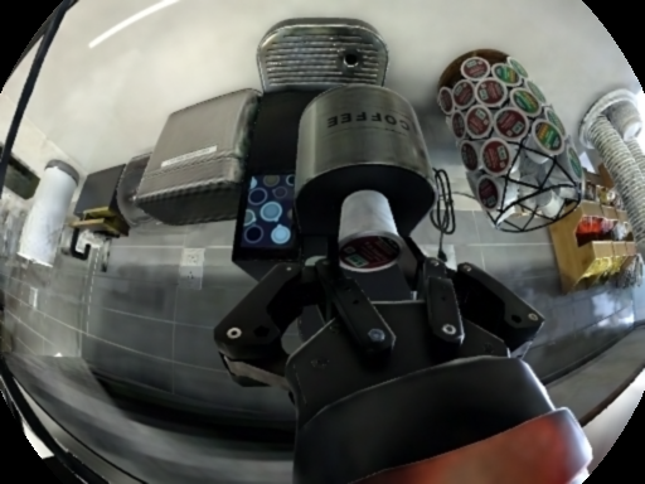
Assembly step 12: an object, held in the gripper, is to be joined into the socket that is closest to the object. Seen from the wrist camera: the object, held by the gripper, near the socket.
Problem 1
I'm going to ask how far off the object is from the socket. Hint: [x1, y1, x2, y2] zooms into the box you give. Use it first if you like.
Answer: [280, 150, 430, 300]
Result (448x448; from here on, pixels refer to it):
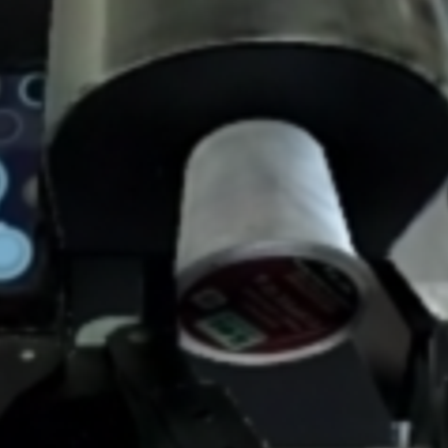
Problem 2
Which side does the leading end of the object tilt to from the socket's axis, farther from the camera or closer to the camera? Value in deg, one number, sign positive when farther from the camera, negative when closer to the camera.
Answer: 16
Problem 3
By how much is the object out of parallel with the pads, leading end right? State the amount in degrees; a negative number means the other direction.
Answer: 1
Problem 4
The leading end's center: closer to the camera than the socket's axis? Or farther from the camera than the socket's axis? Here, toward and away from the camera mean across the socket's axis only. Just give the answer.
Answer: closer
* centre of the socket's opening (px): (254, 171)
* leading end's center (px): (254, 165)
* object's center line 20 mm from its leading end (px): (260, 224)
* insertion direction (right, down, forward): [0.00, -0.94, 0.34]
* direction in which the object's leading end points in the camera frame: [0.04, -0.82, 0.58]
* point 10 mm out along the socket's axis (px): (256, 202)
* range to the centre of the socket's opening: 21.3 cm
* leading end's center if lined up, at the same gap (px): (256, 195)
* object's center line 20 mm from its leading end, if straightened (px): (260, 235)
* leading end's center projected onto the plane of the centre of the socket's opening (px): (252, 139)
